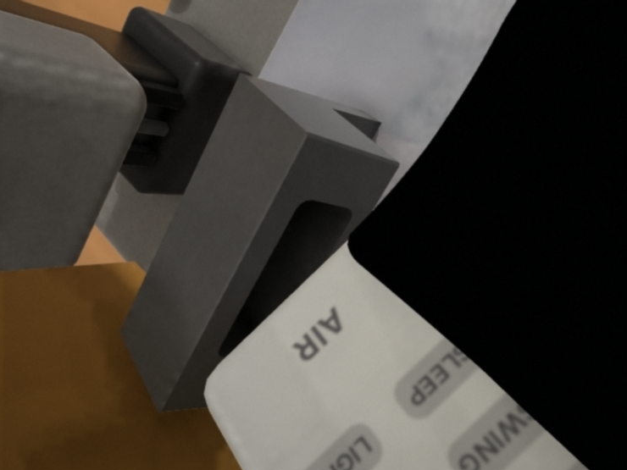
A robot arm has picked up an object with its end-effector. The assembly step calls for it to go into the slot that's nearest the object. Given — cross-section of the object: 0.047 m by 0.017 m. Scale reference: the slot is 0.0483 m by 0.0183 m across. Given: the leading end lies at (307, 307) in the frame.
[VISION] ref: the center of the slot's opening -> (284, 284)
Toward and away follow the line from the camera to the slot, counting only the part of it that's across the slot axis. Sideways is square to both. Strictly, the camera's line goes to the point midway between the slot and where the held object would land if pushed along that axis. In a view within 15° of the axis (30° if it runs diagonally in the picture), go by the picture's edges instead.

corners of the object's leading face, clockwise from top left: (196, 377), (376, 204), (407, 245), (246, 399)
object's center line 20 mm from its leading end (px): (371, 386)
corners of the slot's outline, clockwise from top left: (302, 197), (356, 210), (269, 356), (214, 357)
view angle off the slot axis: 52°
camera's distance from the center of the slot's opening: 15.0 cm
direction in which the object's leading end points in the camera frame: [-0.54, -0.57, 0.62]
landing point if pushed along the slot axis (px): (237, 220)
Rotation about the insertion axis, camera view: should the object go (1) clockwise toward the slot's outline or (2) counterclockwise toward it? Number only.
2
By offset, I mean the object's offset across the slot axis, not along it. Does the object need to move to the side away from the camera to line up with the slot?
Yes
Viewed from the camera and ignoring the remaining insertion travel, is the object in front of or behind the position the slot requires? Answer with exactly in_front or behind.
in_front
